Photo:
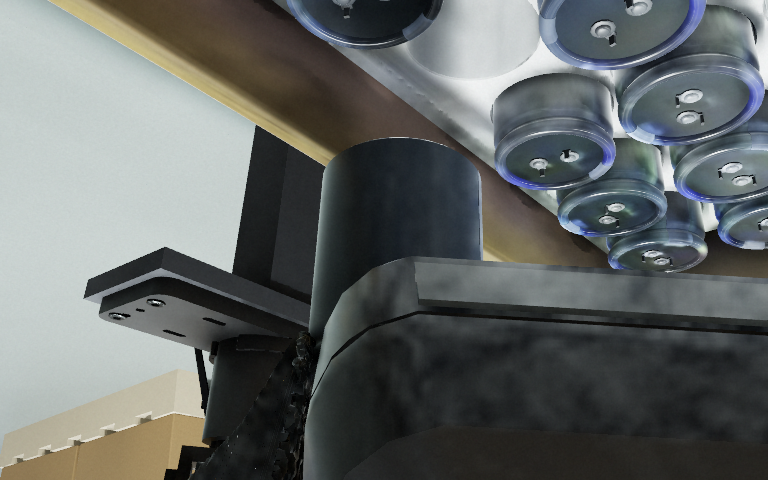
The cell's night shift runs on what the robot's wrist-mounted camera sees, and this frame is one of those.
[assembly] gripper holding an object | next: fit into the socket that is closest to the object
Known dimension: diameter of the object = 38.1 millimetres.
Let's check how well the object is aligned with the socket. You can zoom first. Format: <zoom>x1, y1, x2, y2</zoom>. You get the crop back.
<zoom>200, 0, 650, 450</zoom>
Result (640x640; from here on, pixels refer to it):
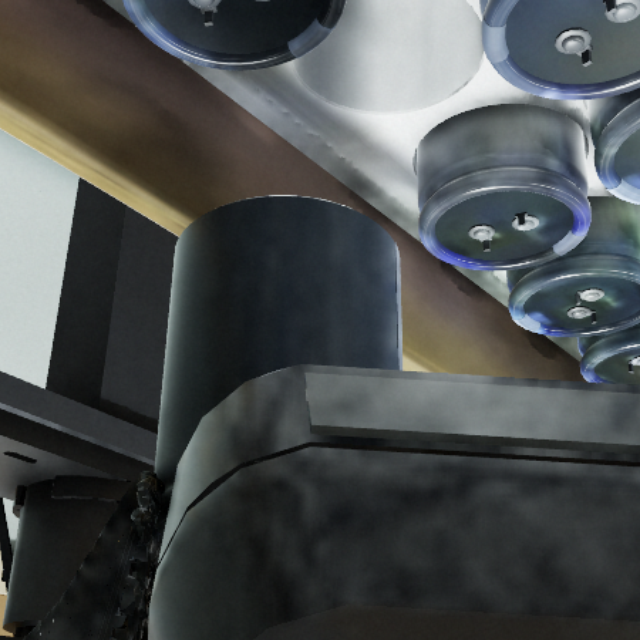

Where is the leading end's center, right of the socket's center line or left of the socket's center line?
left

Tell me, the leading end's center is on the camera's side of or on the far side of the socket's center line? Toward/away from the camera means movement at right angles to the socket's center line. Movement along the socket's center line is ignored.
camera's side

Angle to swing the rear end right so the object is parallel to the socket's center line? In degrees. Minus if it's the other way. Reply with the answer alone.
-1

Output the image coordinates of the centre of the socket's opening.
[386, 52]

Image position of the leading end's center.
[286, 256]

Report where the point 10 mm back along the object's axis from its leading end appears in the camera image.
[285, 307]

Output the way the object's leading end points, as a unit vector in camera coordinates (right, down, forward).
[0.04, -0.89, 0.46]

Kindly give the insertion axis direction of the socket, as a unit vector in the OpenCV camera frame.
[0.05, -0.90, 0.43]

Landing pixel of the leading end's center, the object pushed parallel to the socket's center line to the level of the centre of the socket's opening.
[299, 11]

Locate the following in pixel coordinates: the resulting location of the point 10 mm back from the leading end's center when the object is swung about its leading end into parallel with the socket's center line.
[284, 308]

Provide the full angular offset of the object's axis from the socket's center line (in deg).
2
